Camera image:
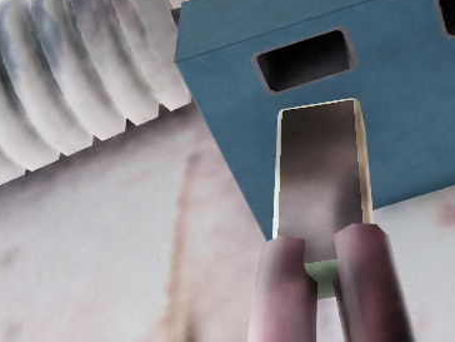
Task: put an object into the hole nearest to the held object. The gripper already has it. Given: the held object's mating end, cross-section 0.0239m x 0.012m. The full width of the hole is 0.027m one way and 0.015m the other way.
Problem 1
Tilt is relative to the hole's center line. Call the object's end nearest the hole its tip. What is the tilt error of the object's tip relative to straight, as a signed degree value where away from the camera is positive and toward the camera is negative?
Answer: -2.3°
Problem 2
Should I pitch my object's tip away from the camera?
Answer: Yes.
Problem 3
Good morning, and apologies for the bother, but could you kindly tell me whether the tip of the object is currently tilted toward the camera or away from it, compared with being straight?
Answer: Toward
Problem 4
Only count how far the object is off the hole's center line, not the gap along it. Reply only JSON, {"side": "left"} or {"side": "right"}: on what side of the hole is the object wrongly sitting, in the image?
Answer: {"side": "right"}
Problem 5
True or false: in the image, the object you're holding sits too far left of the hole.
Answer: False
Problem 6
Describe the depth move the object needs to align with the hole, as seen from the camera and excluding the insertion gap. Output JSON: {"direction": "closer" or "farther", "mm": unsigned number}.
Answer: {"direction": "farther", "mm": 1.2}
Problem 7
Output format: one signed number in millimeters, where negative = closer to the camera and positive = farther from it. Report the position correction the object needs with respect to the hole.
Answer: 1.2
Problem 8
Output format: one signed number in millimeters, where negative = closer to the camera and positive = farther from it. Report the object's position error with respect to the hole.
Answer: -1.2
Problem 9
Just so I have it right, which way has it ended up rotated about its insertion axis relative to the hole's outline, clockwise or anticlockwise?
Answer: Clockwise
